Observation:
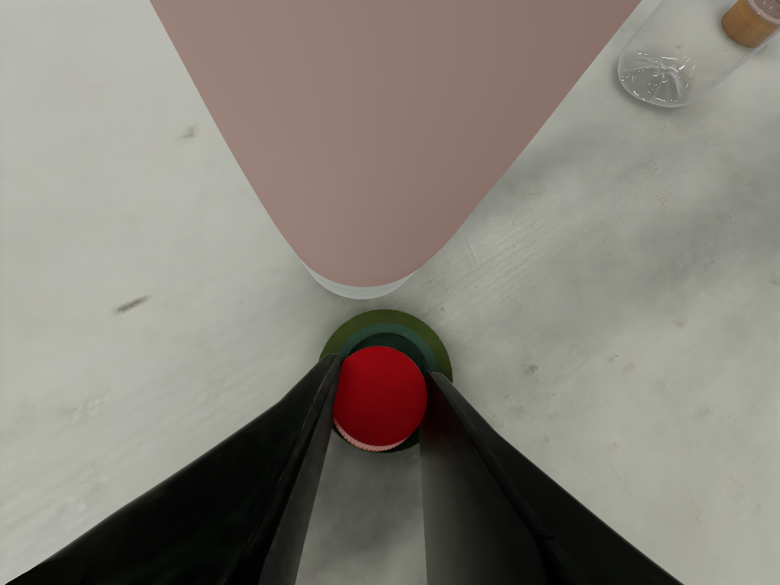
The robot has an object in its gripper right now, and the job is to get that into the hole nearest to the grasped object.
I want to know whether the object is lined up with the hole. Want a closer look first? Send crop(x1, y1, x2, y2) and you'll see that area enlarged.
crop(270, 260, 530, 520)
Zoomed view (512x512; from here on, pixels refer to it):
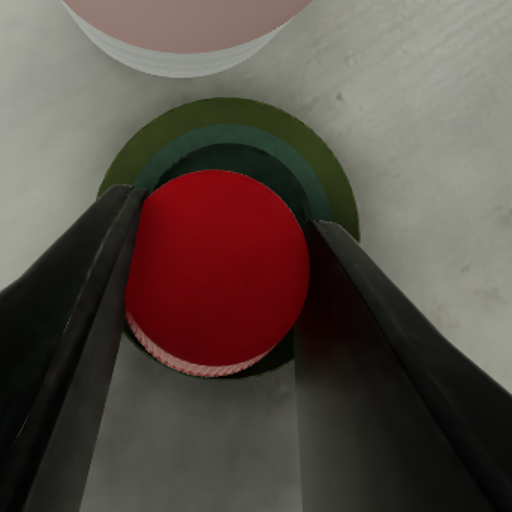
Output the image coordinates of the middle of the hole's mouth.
(229, 230)
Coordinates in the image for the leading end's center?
(210, 274)
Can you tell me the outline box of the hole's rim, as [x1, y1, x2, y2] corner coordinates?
[140, 142, 314, 325]
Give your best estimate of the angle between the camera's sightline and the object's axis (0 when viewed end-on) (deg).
15
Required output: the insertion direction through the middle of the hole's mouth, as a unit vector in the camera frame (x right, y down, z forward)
[-0.11, 0.25, 0.96]
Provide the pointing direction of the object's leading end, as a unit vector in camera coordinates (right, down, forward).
[-0.13, 0.57, 0.81]
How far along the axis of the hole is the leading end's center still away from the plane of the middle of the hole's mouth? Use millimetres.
Hard to tell from nearly end-on: probably 1 to 13 mm. A look from the side would settle it.
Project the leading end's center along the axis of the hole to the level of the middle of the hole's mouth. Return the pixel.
(207, 268)
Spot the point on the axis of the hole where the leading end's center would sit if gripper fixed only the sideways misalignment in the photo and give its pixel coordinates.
(234, 232)
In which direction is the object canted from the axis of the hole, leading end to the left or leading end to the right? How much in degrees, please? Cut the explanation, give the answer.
2° left
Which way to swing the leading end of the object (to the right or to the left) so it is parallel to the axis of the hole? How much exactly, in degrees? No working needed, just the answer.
2° right
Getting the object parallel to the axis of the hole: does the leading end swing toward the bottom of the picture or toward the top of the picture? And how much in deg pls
21° up
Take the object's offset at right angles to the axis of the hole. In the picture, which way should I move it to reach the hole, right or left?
right
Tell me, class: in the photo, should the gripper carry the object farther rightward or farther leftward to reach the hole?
It should carry it farther rightward.
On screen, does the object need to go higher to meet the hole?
Yes
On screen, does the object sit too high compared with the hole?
No
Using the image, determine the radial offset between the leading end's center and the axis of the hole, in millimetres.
8
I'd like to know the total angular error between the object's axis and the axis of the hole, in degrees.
21
